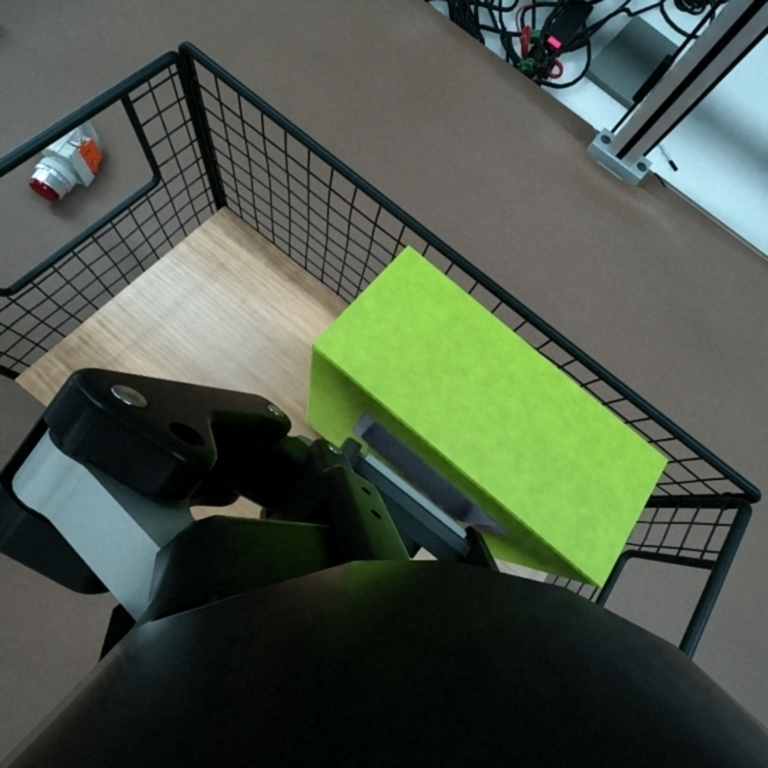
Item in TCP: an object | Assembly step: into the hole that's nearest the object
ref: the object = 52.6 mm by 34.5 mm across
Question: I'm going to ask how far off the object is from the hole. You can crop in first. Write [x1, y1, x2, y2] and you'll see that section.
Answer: [290, 360, 510, 580]
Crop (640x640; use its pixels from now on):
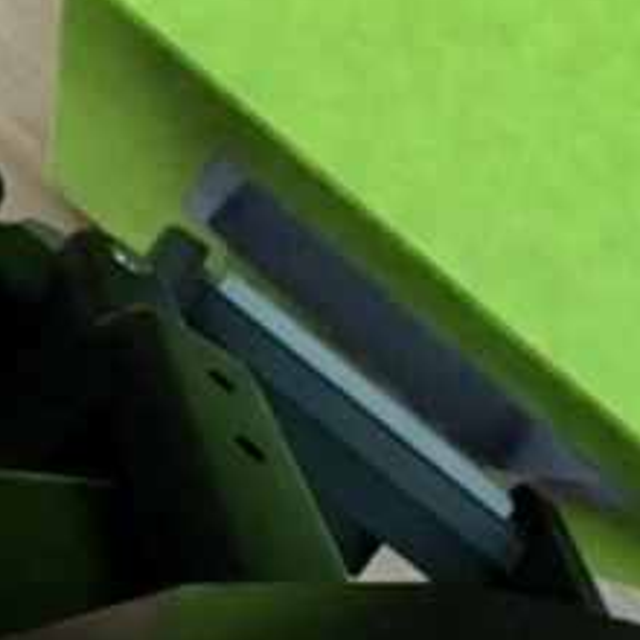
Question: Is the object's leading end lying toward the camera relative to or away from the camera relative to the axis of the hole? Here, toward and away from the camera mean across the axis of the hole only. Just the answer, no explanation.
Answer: Away
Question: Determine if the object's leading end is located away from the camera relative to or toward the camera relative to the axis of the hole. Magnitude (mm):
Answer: Away, 4.2 mm
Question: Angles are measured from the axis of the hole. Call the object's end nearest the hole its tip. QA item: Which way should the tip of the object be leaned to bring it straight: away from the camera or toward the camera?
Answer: The tip should be leaned 12.0° away from the camera.
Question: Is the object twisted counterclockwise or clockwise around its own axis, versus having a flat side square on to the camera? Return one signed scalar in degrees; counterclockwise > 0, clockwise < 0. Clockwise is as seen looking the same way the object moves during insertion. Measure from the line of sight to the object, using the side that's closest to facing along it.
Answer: -11.6
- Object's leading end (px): (359, 371)
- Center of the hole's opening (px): (383, 339)
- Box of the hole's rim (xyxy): [203, 177, 608, 484]
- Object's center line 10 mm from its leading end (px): (312, 433)
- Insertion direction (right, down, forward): [0.62, -0.72, 0.32]
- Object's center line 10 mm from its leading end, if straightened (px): (313, 434)
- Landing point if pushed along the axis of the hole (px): (379, 345)
